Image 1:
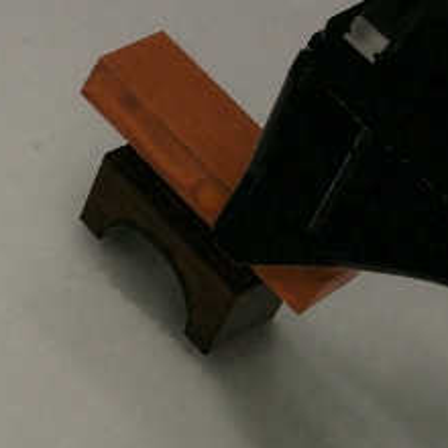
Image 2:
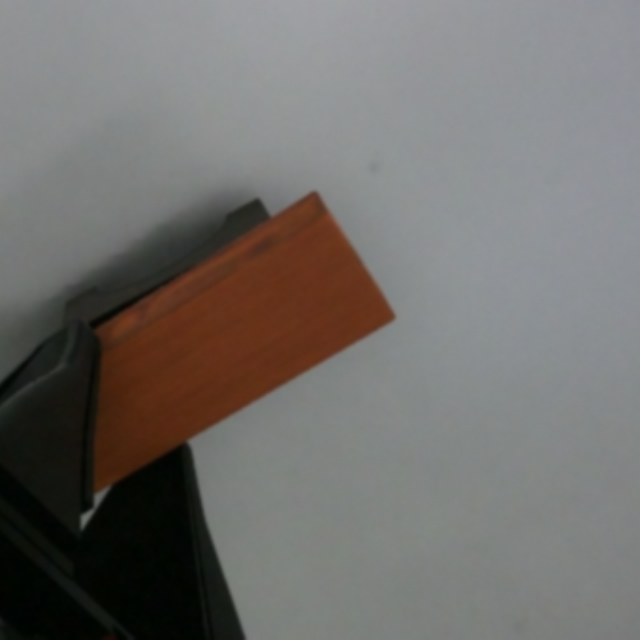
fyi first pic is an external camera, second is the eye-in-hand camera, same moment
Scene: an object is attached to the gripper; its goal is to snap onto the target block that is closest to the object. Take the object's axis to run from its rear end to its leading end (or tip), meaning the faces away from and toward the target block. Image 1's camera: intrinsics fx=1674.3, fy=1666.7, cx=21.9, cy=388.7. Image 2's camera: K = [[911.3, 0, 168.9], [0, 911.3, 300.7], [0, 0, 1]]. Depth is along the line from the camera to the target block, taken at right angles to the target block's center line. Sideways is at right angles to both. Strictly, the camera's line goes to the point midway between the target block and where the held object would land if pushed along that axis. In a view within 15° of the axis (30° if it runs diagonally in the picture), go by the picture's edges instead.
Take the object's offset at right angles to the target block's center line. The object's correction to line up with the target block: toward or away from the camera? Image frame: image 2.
Away
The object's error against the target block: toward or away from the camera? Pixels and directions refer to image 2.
Toward
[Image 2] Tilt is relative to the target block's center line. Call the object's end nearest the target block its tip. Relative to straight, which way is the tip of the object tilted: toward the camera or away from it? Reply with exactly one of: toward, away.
toward
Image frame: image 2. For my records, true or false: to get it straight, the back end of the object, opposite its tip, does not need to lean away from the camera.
True
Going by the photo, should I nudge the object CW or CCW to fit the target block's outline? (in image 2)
Nudge it 6° CW.
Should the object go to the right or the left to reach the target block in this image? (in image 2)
The right
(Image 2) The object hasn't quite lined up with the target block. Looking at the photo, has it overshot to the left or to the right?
It has overshot to the left.
